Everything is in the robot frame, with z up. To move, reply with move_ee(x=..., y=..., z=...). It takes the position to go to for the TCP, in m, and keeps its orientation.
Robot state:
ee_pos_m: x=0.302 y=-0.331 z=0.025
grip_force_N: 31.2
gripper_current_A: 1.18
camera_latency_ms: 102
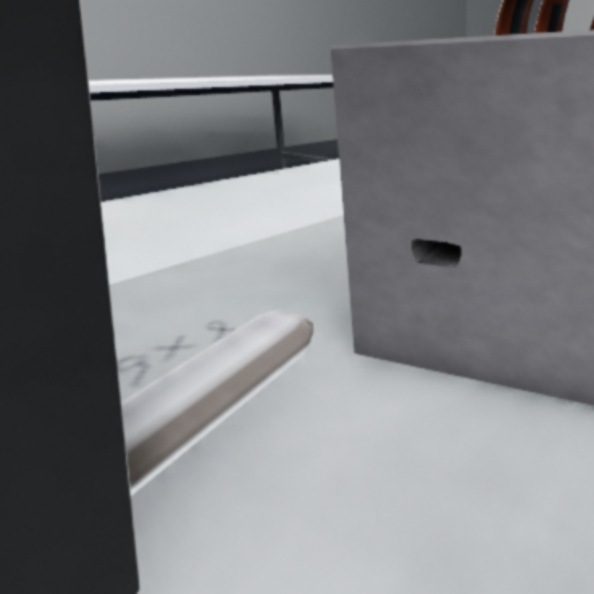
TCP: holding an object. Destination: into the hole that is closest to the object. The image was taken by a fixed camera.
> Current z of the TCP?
0.025
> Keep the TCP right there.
move_ee(x=0.302, y=-0.331, z=0.025)
